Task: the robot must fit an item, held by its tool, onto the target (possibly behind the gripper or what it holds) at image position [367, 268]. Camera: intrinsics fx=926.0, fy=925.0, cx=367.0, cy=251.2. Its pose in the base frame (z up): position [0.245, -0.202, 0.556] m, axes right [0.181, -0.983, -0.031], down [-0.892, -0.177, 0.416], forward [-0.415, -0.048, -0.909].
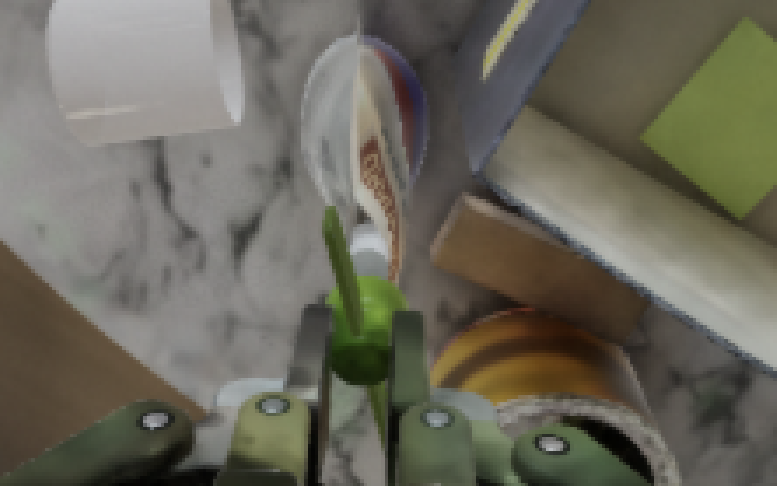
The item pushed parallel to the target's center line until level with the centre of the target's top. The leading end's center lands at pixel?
(368, 287)
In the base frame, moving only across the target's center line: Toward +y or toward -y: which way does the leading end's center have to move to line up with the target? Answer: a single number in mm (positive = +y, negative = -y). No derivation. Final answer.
+1.0
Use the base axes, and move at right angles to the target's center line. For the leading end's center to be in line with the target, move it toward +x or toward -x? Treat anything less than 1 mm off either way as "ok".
+x
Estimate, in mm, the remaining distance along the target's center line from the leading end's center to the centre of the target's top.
7.5 mm
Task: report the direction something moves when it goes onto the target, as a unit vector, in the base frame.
[0.00, 0.00, -1.00]
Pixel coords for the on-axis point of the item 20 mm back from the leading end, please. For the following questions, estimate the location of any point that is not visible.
(363, 364)
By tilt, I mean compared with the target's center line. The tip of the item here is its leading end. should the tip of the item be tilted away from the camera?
yes
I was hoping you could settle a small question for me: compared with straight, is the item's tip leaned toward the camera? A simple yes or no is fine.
Yes
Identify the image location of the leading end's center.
(367, 302)
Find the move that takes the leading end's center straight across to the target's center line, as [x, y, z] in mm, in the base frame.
[4.4, 1.0, 0.0]
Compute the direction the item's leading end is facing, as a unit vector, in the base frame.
[0.18, 0.02, -0.98]
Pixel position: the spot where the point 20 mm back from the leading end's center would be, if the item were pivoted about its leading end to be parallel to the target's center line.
(364, 349)
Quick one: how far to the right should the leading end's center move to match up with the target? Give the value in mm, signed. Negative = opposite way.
-0.5
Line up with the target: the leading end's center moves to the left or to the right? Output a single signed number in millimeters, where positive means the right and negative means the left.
-0.5
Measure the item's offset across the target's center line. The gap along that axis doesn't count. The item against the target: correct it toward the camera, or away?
toward the camera
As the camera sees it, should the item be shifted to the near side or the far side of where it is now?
the near side
